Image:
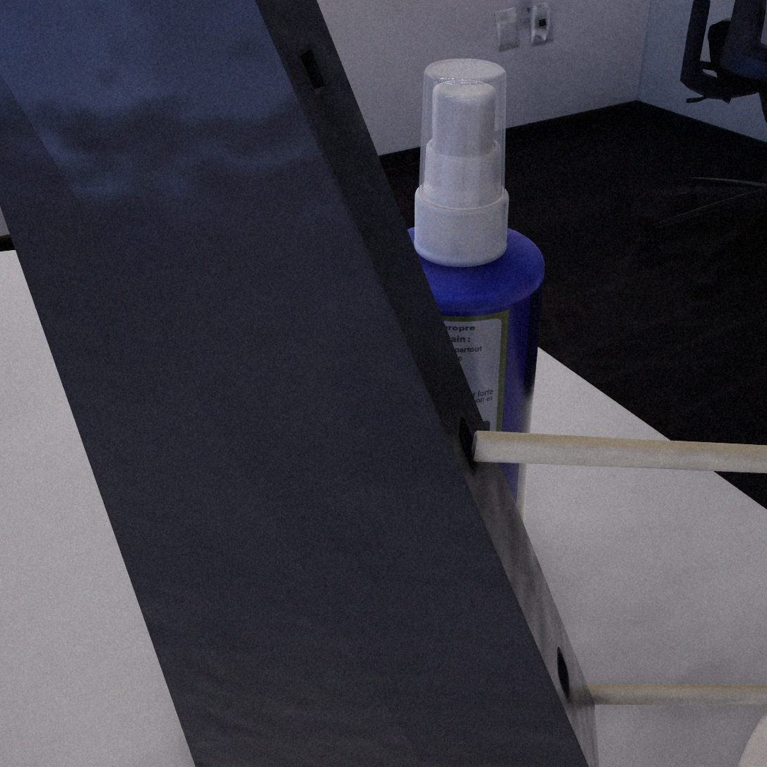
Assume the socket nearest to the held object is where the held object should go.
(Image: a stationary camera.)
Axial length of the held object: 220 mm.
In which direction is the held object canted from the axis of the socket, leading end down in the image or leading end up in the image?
Up
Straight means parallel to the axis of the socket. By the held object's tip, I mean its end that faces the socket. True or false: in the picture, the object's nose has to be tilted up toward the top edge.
False
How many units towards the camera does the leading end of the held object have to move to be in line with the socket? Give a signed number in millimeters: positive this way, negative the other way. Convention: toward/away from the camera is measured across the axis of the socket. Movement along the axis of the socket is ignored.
-2.7
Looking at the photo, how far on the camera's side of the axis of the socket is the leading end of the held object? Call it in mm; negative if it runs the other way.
2.7
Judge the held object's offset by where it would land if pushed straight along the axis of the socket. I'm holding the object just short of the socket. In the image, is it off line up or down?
down
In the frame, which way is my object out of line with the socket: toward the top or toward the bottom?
bottom
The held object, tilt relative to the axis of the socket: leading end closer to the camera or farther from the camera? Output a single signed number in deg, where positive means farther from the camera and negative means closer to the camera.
-26
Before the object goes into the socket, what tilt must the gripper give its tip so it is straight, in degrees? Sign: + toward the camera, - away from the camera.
-26°
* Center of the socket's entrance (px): (467, 442)
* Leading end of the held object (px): (473, 445)
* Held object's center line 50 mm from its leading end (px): (726, 457)
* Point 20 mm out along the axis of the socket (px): (571, 422)
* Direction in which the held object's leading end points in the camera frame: [-0.99, -0.07, -0.14]
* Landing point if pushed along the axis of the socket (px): (464, 447)
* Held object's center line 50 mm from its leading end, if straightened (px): (756, 390)
